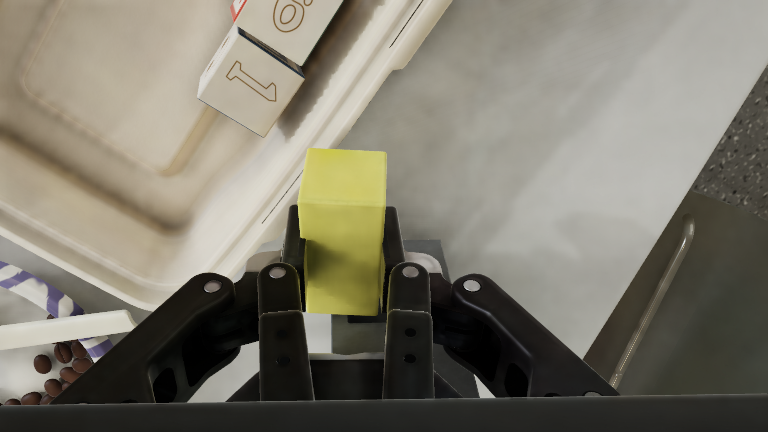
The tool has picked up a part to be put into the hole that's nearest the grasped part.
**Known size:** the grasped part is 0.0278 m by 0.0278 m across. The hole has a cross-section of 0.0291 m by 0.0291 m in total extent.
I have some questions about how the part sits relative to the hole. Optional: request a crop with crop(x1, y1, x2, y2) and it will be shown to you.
crop(230, 70, 500, 340)
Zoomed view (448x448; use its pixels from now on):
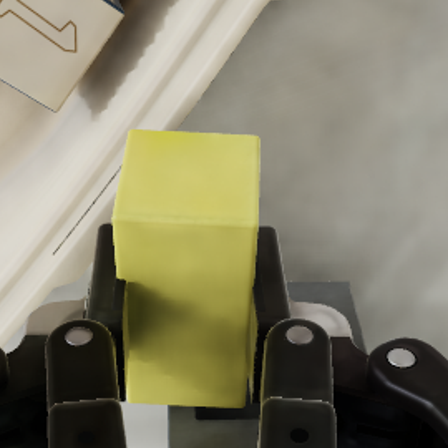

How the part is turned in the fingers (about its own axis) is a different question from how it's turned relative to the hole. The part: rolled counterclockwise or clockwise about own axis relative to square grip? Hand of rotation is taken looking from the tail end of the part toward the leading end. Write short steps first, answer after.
Across its leading end, its midline runs from (133, 358) to (246, 363)
Square in the fingers, that would run from (133, 361) to (246, 359)
So it's rolled about 5° clockwise
=> clockwise

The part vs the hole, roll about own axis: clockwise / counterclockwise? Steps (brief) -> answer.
Across its leading end, its midline runs from (133, 358) to (246, 363)
Matched to the hole, that would run from (133, 362) to (246, 359)
So it's rolled about 5° clockwise
=> clockwise

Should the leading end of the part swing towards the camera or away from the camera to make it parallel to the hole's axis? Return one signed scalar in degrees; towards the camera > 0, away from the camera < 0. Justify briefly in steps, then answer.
If it were straight, the part would be seen about 45° from end-on
It's seen about 38° from end-on
Its tail end leans 45 - 38 = 7° towards the camera, so its leading end points away from the camera
=> +7

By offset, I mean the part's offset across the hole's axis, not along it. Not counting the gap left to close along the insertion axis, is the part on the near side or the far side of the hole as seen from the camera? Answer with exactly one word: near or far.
far

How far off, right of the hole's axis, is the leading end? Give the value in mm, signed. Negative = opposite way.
-15.5

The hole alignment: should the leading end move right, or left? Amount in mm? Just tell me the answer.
15.5 mm right

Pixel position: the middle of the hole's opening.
(252, 373)

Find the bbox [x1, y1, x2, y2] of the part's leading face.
[126, 315, 248, 410]

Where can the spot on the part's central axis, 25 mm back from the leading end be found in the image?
(190, 292)

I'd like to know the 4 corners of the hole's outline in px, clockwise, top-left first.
(191, 333), (303, 332), (319, 417), (195, 420)

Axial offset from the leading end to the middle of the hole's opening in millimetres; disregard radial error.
2.5 mm

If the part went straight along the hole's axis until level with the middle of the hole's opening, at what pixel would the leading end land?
(190, 367)

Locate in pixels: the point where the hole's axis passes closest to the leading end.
(253, 366)
